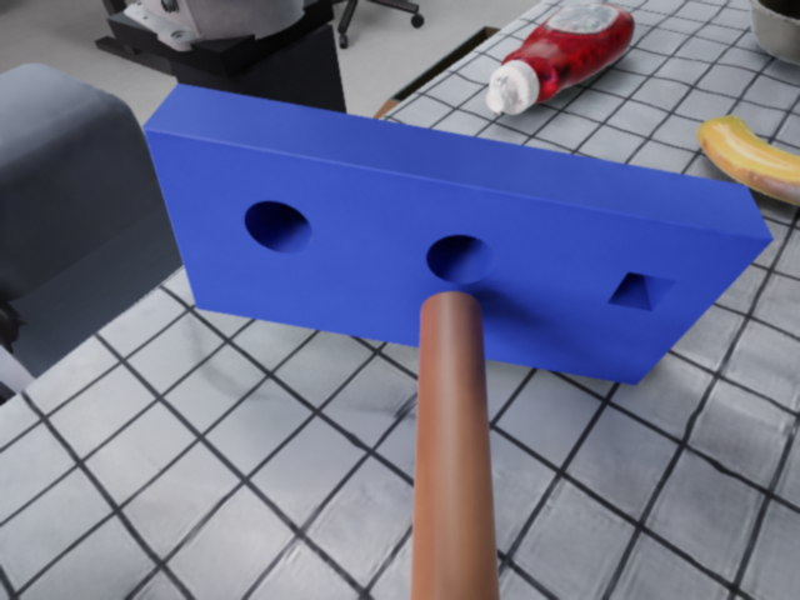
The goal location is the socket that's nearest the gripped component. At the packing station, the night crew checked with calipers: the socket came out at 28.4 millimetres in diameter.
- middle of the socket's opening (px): [460, 260]
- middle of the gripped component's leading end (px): [451, 309]
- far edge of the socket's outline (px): [458, 283]
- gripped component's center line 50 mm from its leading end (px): [452, 415]
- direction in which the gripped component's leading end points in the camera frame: [0.05, -0.76, 0.65]
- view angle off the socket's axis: 45°
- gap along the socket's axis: 11.9 mm
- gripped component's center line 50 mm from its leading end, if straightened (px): [442, 415]
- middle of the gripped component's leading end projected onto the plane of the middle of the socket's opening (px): [452, 288]
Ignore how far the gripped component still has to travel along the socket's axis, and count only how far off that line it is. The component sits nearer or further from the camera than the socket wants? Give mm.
Further, 18.0 mm.
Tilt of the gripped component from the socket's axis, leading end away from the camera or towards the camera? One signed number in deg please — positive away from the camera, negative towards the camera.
0
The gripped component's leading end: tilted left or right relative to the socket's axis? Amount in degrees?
left, 4°
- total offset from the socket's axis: 18.1 mm
